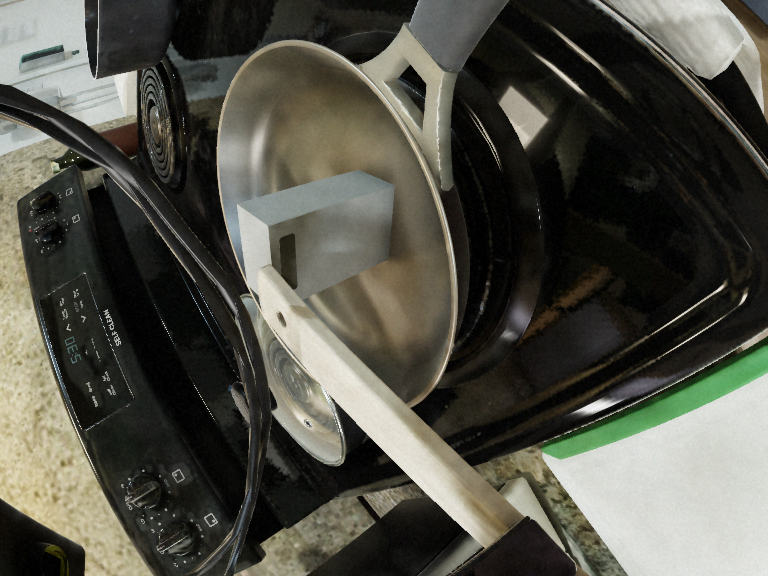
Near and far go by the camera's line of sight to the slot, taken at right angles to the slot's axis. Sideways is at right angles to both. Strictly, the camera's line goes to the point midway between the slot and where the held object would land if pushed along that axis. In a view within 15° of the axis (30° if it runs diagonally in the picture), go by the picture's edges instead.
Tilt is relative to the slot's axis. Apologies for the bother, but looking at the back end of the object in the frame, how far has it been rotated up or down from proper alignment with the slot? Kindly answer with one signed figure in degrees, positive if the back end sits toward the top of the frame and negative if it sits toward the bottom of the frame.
-6°
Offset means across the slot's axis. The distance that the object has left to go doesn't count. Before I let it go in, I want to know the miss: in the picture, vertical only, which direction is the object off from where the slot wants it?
Down
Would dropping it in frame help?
No
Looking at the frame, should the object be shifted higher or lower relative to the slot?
Higher
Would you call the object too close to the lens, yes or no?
Yes
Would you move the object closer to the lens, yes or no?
No
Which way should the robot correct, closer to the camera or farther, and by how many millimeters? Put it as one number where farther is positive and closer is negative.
+4.5 mm
